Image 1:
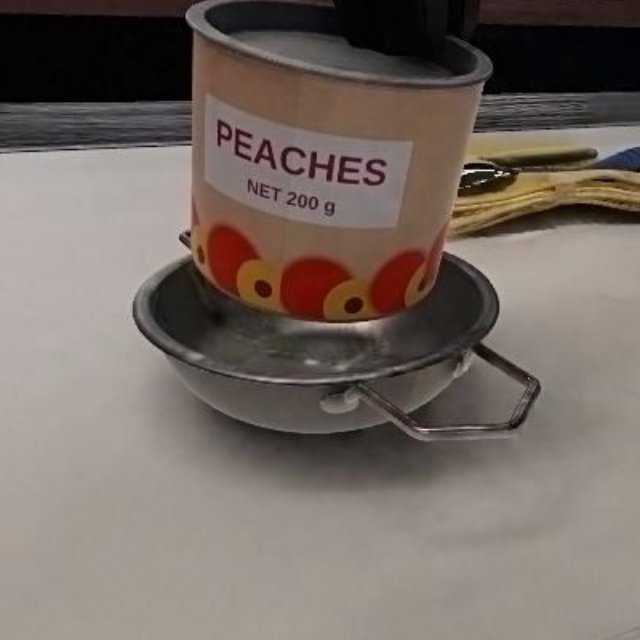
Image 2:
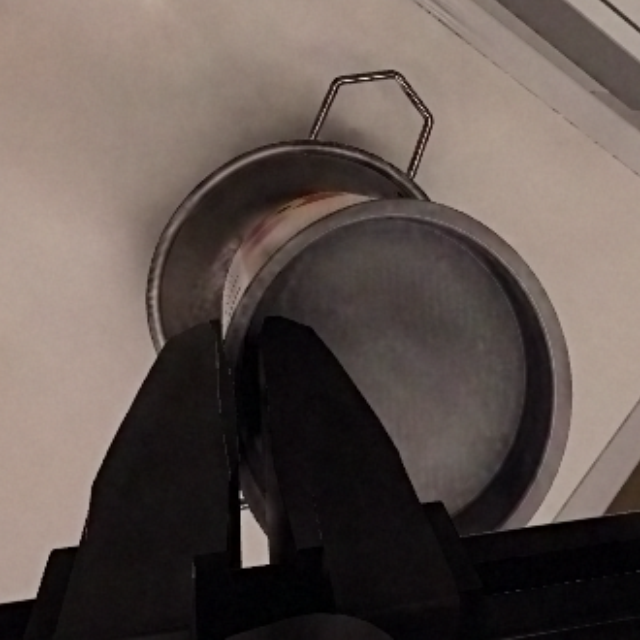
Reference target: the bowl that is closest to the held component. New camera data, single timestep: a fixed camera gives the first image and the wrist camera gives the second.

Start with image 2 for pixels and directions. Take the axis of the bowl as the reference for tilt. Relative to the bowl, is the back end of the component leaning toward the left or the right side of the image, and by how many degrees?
Toward the right side, 6 degrees
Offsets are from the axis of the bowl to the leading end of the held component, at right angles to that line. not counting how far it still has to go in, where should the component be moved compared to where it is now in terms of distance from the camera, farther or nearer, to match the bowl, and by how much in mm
farther, 1.5 mm
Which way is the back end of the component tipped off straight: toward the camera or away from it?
The back end is tipped toward the camera.
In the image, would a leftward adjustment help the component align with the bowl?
Yes
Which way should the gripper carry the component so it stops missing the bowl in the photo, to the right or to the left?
It should carry it to the left.
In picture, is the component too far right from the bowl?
Yes
